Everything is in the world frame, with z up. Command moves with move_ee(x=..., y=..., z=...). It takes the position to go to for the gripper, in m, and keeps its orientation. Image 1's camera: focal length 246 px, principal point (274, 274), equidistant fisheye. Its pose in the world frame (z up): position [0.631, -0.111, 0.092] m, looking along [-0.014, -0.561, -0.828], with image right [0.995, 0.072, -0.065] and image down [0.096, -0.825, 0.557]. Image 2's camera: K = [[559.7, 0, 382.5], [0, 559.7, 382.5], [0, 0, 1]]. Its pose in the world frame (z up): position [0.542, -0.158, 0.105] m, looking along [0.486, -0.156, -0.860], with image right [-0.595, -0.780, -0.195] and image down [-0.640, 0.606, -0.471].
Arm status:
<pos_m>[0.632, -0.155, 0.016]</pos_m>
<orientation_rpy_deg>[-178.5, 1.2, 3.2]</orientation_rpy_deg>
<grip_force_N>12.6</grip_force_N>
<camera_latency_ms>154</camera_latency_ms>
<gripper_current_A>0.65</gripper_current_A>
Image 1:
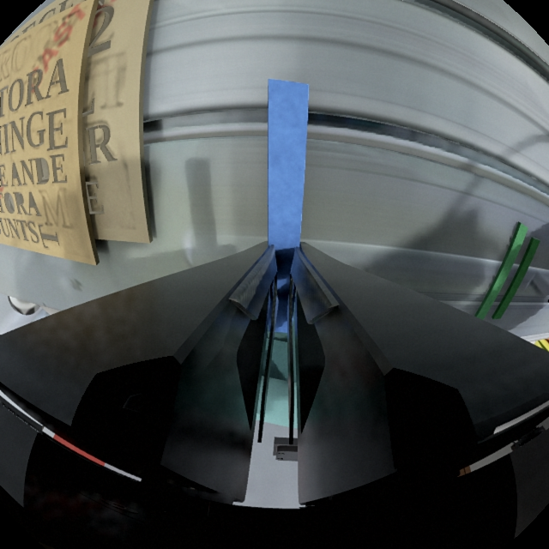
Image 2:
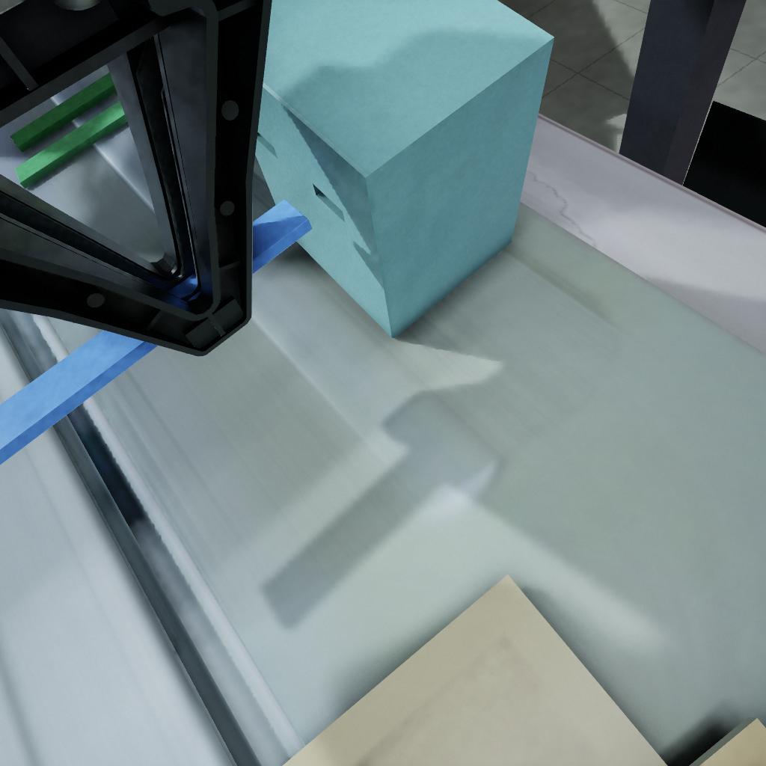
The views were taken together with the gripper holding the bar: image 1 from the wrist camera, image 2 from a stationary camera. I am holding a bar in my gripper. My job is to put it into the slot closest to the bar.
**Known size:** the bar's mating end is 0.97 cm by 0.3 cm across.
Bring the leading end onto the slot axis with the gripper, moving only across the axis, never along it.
move_ee(x=0.632, y=-0.155, z=0.014)

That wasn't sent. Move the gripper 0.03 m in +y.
move_ee(x=0.632, y=-0.125, z=0.016)
